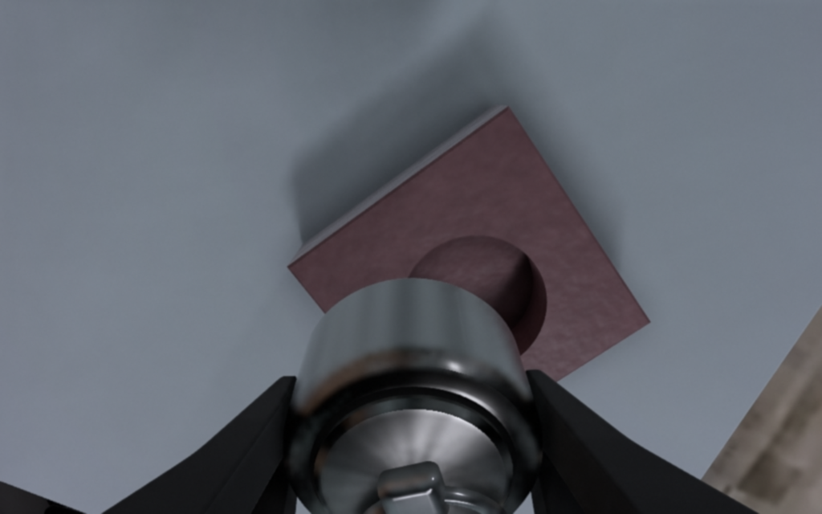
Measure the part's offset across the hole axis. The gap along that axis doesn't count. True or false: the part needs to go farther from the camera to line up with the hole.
True
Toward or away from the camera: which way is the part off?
Toward the camera
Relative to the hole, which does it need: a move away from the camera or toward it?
away
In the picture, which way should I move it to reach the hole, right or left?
right
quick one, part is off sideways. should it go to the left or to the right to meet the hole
to the right
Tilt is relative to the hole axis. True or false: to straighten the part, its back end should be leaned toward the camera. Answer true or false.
true
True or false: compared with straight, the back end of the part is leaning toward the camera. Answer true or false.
false
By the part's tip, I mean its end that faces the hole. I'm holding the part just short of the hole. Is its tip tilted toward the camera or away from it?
Toward the camera.
